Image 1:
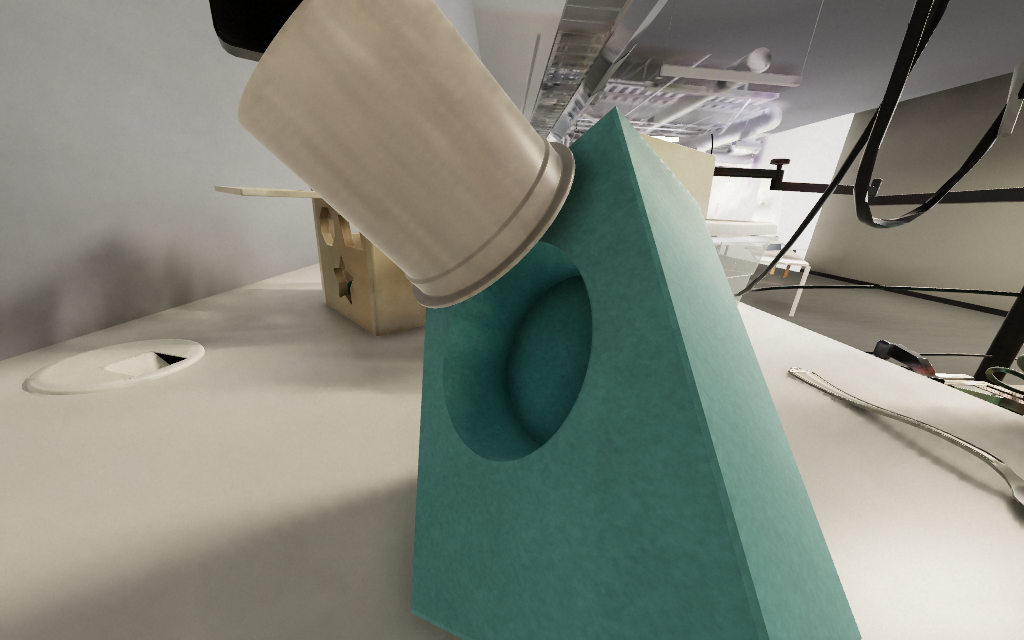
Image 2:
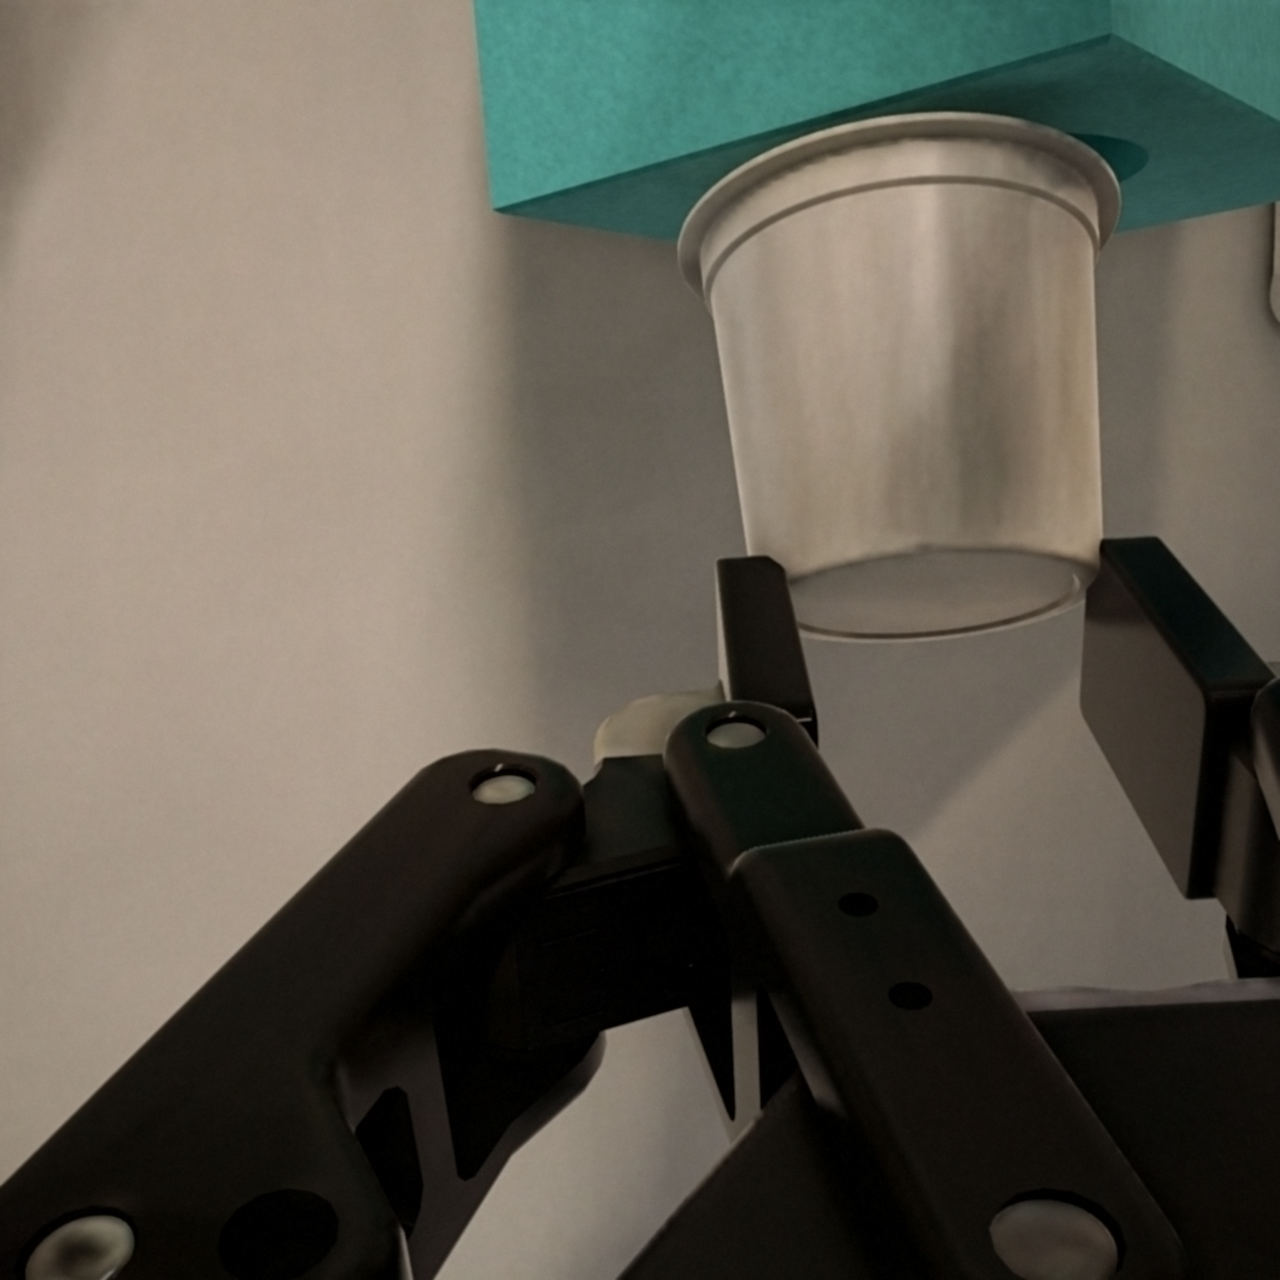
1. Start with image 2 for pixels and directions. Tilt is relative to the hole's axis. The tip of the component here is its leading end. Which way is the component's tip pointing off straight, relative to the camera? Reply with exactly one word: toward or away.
away
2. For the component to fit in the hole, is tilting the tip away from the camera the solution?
No
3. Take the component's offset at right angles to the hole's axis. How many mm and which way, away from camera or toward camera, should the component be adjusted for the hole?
27.7 mm away from the camera.
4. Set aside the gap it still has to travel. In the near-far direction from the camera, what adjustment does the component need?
Move it farther from the camera.
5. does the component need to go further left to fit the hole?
no
